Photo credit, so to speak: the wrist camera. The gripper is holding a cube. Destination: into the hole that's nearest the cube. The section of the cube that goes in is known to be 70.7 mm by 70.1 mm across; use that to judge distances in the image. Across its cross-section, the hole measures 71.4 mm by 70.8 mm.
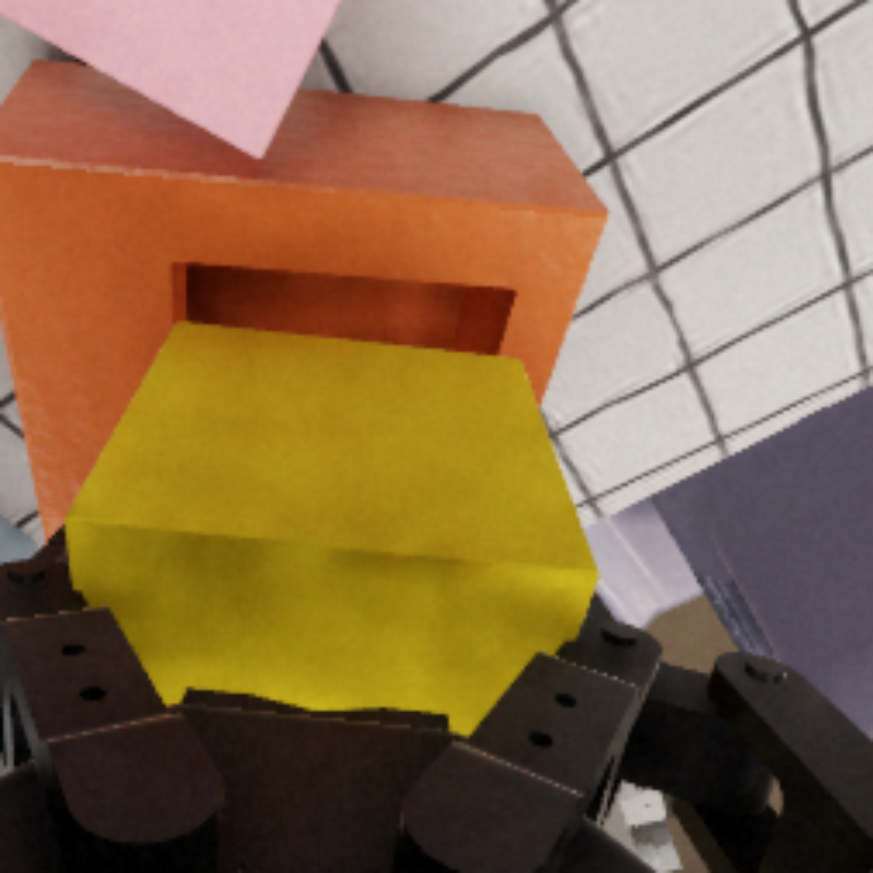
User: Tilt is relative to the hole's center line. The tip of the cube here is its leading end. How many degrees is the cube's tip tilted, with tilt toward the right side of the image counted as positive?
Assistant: 5°

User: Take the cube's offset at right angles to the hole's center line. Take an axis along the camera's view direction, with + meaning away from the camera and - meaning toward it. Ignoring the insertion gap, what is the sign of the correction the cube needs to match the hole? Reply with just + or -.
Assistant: -

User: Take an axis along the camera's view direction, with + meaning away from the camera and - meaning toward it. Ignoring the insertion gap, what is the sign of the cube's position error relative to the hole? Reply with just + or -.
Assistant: +

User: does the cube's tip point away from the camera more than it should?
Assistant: yes

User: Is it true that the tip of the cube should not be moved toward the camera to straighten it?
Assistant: No

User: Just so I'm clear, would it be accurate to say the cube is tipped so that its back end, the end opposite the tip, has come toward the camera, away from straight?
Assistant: Yes
